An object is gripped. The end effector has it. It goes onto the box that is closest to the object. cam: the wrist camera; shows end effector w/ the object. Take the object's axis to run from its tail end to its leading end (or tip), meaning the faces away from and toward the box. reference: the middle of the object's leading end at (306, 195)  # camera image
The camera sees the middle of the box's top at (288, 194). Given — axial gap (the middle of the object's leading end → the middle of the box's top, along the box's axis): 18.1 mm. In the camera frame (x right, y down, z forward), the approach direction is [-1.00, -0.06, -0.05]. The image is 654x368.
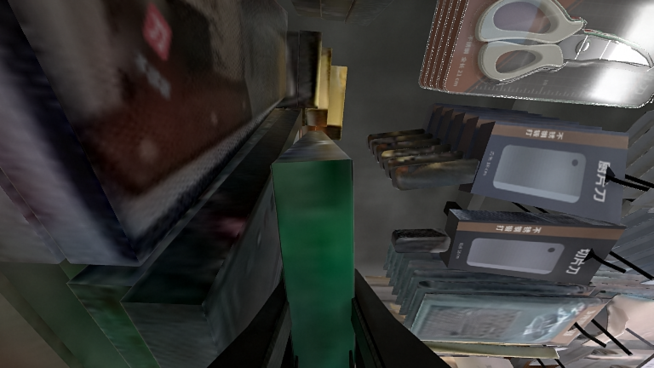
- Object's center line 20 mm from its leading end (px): (327, 194)
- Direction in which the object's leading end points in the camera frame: [-1.00, 0.06, -0.03]
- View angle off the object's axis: 87 degrees
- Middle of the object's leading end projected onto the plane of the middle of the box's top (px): (287, 194)

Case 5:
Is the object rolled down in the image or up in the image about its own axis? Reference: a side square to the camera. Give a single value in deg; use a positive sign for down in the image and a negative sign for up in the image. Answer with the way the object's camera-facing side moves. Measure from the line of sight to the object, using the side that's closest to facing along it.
17

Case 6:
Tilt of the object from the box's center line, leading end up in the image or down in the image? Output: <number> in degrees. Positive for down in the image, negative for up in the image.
7

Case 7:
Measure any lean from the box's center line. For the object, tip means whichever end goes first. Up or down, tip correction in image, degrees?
Up 7°

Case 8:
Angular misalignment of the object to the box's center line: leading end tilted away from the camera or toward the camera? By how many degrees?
Away, 1 degree

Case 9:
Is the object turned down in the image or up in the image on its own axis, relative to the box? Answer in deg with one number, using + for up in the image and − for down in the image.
13
